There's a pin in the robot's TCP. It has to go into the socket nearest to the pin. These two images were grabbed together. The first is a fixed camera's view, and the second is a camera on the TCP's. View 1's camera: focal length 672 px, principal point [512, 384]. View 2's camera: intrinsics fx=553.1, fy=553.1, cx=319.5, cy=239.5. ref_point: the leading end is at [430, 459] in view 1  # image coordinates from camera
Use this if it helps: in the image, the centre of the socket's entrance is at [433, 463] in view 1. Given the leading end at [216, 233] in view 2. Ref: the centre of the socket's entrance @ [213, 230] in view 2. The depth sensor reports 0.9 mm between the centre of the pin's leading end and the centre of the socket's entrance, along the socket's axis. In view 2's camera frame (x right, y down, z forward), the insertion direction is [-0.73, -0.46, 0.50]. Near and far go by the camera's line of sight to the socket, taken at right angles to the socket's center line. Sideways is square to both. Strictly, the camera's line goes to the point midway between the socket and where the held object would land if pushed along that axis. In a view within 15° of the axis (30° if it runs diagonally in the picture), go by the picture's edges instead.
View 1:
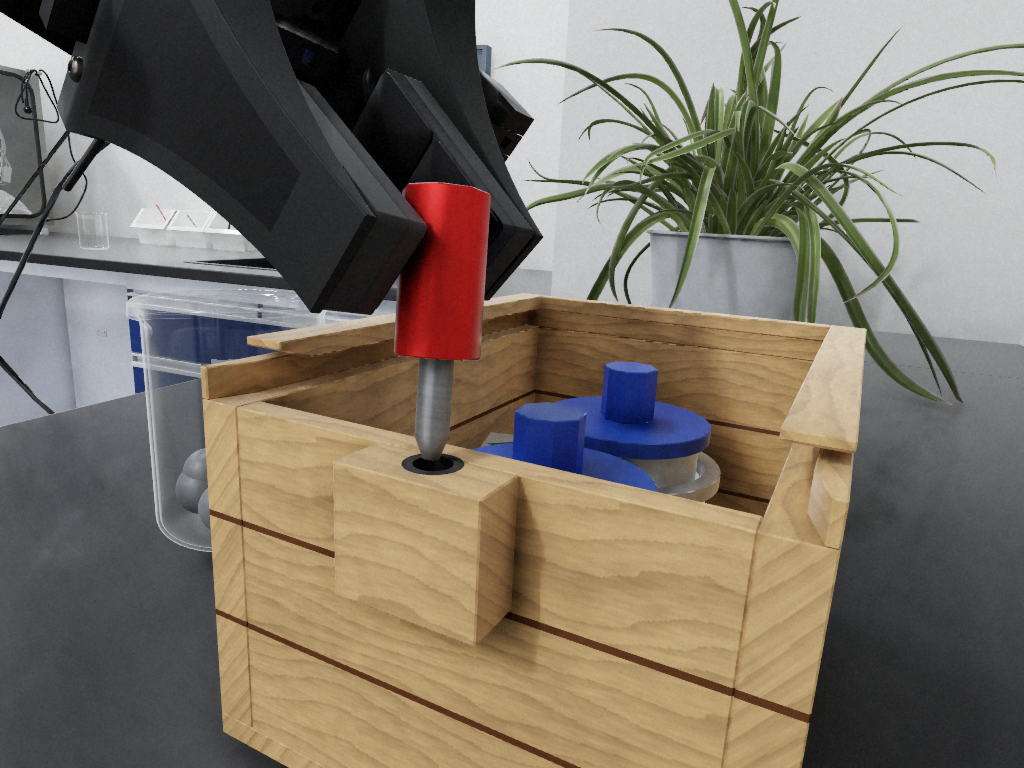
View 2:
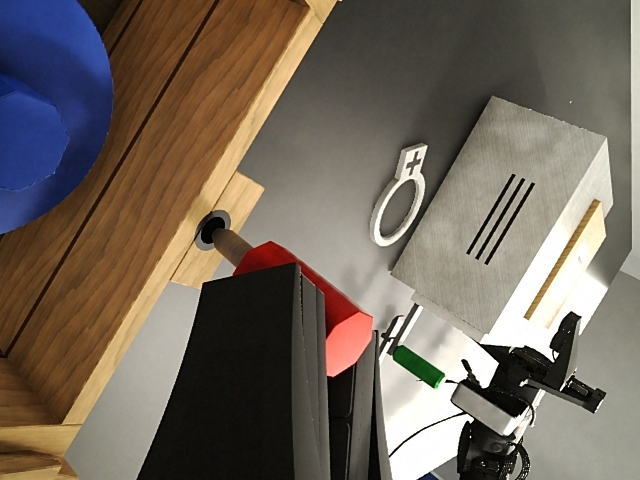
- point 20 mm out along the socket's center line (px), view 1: [435, 351]
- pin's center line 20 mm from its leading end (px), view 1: [437, 345]
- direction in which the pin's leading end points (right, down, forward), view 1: [-0.07, 0.99, 0.09]
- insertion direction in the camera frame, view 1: [-0.05, 0.97, 0.24]
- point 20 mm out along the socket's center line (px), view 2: [271, 271]
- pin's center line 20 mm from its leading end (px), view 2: [265, 275]
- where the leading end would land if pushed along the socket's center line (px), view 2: [214, 231]
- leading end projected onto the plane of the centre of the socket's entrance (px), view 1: [430, 464]

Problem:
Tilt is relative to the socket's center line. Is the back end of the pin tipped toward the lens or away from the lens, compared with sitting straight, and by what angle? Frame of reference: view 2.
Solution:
Toward the lens, 8°

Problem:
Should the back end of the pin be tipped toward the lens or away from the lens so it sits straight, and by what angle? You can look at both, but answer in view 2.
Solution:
Away from the lens, 8°

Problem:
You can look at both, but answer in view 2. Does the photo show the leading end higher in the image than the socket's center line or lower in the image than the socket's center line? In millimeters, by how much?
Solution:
lower, 0.1 mm

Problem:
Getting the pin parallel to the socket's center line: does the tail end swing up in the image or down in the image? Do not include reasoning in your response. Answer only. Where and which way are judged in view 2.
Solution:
up

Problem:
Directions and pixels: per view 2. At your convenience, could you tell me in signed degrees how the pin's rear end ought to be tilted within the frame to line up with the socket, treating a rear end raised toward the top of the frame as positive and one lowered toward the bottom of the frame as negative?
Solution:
+4°

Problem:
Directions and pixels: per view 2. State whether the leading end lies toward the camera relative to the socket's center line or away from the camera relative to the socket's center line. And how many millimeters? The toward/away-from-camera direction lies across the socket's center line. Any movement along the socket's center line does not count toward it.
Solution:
away, 0.6 mm
